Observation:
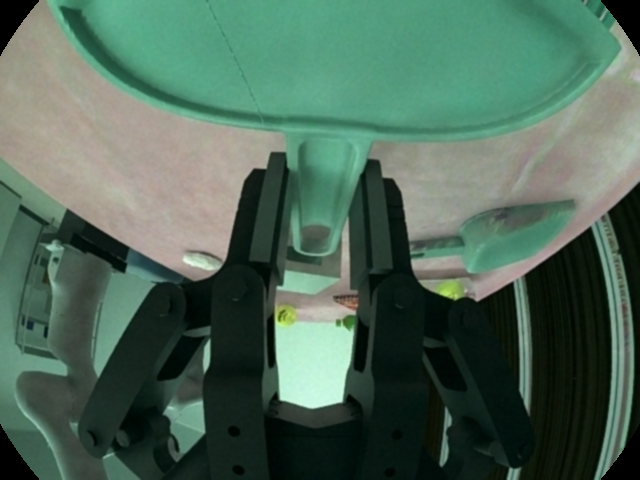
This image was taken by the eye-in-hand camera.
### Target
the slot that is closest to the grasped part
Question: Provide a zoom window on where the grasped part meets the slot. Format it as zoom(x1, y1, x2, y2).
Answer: zoom(240, 130, 430, 320)
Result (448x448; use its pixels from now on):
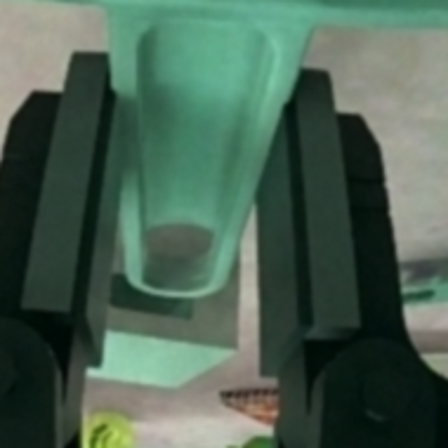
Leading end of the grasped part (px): [175, 280]
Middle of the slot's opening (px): [152, 296]
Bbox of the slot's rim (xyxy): [108, 271, 194, 320]
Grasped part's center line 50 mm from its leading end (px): [191, 151]
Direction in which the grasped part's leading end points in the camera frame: [-0.07, 0.42, 0.91]
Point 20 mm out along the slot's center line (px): [176, 268]
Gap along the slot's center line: 20.3 mm
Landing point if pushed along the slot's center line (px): [150, 307]
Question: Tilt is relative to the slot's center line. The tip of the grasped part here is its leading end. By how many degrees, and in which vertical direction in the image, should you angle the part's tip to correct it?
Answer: 1.6° up
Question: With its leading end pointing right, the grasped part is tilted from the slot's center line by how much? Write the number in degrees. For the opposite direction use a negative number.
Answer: 15.2
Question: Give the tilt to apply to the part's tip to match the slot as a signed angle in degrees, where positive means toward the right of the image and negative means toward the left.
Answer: -15.2°
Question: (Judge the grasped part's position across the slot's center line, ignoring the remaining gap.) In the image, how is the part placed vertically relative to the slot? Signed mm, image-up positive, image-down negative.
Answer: -3.1 mm
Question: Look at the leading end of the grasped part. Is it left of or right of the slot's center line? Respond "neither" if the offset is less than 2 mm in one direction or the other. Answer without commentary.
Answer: neither
